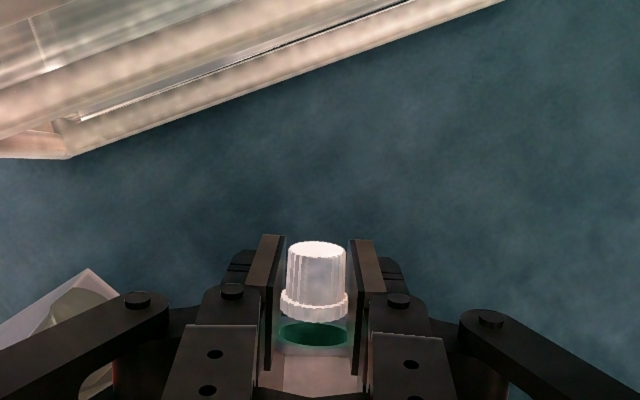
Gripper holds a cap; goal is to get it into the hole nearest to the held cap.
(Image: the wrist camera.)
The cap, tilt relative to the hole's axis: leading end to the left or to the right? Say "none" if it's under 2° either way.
none
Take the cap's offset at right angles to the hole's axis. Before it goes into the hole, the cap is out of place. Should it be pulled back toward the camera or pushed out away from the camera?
Pushed out
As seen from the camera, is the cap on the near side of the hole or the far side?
near
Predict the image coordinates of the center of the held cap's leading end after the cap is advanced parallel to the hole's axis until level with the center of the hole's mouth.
[312, 339]
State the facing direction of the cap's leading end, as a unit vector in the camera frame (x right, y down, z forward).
[-0.05, 0.98, 0.20]
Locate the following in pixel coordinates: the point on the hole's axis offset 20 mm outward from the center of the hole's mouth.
[318, 265]
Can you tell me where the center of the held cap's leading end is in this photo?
[314, 308]
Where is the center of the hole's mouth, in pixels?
[314, 333]
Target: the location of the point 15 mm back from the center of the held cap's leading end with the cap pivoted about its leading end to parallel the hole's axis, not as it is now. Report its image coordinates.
[317, 255]
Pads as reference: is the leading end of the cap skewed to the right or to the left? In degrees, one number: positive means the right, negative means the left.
0
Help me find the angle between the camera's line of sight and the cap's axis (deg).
67°
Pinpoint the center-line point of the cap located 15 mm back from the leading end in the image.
[316, 257]
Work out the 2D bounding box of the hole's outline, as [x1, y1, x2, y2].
[278, 322, 350, 346]
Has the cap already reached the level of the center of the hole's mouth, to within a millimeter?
no
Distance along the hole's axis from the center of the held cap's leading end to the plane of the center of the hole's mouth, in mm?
8.9 mm
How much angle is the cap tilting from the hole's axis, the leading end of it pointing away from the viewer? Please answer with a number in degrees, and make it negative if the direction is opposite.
8
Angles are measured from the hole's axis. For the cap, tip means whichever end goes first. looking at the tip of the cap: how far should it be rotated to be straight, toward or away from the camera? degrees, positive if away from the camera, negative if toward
-8°
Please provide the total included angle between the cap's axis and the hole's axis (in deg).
8°
